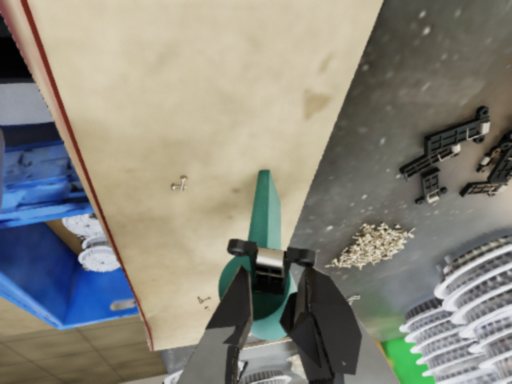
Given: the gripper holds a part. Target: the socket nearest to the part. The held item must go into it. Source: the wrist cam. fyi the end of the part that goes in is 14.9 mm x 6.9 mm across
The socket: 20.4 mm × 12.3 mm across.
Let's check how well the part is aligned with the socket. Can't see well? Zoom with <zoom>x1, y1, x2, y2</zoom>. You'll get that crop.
<zoom>180, 190, 340, 350</zoom>
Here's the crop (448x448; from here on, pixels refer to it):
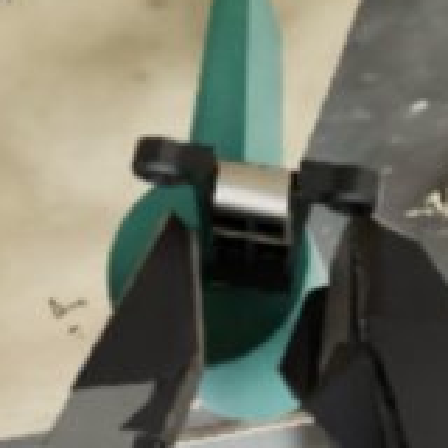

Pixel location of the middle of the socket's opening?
x=205, y=257

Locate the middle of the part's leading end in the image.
x=249, y=270

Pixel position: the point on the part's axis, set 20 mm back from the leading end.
x=250, y=241

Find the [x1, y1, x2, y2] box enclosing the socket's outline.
[149, 224, 260, 290]

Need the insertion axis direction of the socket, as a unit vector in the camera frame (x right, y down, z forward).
[0.26, 0.61, 0.75]

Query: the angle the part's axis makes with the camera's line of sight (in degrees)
12

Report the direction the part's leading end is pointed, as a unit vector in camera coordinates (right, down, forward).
[0.03, 0.50, 0.87]

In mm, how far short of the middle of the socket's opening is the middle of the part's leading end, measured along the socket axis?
8.2 mm

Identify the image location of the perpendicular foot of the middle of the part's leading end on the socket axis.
x=193, y=240

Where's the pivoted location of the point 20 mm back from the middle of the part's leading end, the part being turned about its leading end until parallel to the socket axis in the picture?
x=220, y=222

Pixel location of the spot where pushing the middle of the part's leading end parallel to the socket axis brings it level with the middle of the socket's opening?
x=259, y=286

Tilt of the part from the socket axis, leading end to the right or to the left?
left

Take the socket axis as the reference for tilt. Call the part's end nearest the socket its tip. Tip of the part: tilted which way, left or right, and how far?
13° to the left

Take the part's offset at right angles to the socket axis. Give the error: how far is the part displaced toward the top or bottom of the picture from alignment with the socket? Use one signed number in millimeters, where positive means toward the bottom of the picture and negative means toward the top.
+6.5 mm

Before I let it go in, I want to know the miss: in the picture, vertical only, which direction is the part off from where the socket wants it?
Down

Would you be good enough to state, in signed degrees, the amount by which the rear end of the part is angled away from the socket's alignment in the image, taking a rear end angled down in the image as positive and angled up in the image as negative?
+9°

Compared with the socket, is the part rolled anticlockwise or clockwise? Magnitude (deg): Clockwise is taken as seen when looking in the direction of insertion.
6° clockwise

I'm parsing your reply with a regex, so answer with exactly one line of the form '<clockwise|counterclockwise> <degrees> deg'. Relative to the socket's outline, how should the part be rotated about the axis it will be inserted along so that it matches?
counterclockwise 6 deg

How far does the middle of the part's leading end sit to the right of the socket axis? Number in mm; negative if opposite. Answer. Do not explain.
+10.1

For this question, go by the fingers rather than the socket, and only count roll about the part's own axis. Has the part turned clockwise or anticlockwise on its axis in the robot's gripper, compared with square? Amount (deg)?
8° clockwise

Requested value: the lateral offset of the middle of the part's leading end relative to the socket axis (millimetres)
12.0
